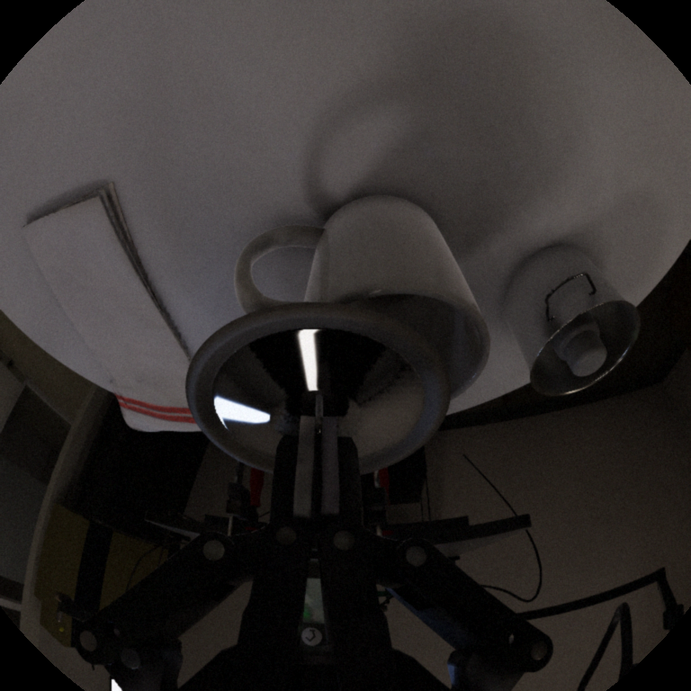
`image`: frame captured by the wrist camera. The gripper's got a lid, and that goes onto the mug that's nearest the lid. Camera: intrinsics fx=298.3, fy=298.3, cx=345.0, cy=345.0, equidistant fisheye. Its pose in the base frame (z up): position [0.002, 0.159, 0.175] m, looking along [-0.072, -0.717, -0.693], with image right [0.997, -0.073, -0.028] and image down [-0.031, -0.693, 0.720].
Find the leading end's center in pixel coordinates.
(317, 414)
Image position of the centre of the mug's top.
(394, 368)
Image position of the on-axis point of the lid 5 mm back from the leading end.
(317, 425)
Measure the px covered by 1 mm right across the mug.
2.4
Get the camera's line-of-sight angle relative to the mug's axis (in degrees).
50.9 degrees
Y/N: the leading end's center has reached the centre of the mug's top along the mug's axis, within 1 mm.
no
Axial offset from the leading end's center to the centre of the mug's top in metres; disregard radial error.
0.021 m
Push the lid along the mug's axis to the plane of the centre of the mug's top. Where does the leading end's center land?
(322, 372)
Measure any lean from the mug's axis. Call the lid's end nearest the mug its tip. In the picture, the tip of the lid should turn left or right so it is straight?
right
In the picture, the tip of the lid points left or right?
left
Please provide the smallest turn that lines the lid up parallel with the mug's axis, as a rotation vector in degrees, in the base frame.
[7, -5, 0]
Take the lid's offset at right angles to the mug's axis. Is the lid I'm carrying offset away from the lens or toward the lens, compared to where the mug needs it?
It's offset away from the lens.
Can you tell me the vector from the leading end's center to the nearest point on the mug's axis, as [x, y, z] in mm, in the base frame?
[30.0, 1.0, 0.0]
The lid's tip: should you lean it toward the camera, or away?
toward
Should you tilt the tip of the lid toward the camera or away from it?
toward
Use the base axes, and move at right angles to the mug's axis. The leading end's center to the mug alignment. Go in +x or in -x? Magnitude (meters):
+x, 0.030 m
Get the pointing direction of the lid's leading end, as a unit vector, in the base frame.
[-0.09, -0.12, -0.99]
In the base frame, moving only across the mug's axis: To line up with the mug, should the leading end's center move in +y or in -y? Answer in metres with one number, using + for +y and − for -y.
0.001
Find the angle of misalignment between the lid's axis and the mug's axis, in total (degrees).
8.7 degrees
